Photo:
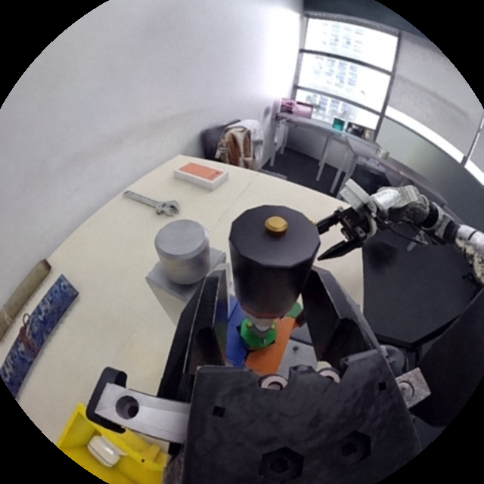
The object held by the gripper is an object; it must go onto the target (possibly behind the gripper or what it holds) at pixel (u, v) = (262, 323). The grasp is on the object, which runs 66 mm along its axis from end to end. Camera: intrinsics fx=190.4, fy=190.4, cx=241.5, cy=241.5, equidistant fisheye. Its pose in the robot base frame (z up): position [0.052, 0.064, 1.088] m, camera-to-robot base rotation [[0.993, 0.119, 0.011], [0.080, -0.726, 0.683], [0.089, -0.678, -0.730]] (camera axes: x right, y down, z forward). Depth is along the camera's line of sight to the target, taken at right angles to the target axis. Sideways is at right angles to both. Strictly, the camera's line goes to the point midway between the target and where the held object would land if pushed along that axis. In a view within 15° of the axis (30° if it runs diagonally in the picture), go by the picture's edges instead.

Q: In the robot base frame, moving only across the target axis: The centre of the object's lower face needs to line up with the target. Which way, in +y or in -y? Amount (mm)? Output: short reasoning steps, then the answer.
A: Move right ≈ 4.9 mm, along [0.91, -0.41, 0.00]
Move away from the camera ≈ -0.7 mm, along [0.41, 0.91, 0.00]
y: 4.9 × -0.41 + -0.7 × 0.91 = -2.6 mm
Answer: -y, 2.6 mm
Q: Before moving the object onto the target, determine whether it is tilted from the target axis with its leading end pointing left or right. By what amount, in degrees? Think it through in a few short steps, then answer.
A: Leading end at (264, 304)
50 mm back along its center line: (272, 251)
If it were straight, that would be at (287, 253)
The difference has a component of 13.7 px left
At about 2.4 px/mm, that's 13.7 / 2.4 = 5.7 mm
Its top leans asin(5.7 / 50) = 7° that way, so its leading end points right
Answer: Right, 7 degrees
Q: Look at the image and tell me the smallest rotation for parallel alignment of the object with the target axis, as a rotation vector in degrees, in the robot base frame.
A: [1, 7, 0]
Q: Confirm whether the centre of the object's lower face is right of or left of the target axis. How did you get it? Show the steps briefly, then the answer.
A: Leading end at (264, 304), target at (262, 323)
Gap along the axis ≈ 30.5 mm
Pushed straight on, it lands at (257, 320)
Its miss has a component of 6.4 px left
Scale that way ≈ 1.3 px/mm
Offset = 6.4 / 1.3 = 4.9 mm
Answer: Left
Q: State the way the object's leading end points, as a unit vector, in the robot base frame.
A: [0.12, -0.01, -0.99]
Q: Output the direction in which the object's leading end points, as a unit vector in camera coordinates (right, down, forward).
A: [0.03, 0.70, 0.72]
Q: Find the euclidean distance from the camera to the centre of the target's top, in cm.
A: 14.9 cm
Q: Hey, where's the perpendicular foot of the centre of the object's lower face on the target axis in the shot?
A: (271, 308)
